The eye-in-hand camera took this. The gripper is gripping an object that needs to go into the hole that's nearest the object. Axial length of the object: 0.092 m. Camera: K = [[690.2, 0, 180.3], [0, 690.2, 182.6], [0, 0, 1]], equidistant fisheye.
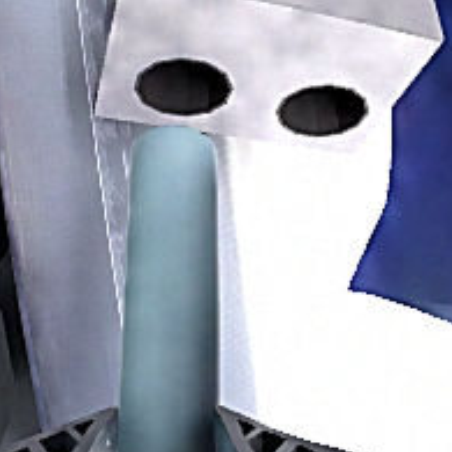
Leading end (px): (174, 139)
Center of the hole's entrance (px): (183, 88)
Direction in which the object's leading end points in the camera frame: [0.02, -0.87, 0.50]
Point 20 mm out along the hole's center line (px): (180, 168)
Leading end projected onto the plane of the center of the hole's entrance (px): (176, 92)
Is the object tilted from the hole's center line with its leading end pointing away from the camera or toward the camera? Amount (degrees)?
0°
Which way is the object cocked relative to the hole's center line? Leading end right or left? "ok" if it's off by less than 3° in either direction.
ok
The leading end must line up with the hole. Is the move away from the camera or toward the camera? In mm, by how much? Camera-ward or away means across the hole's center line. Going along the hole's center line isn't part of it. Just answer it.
1.6 mm toward
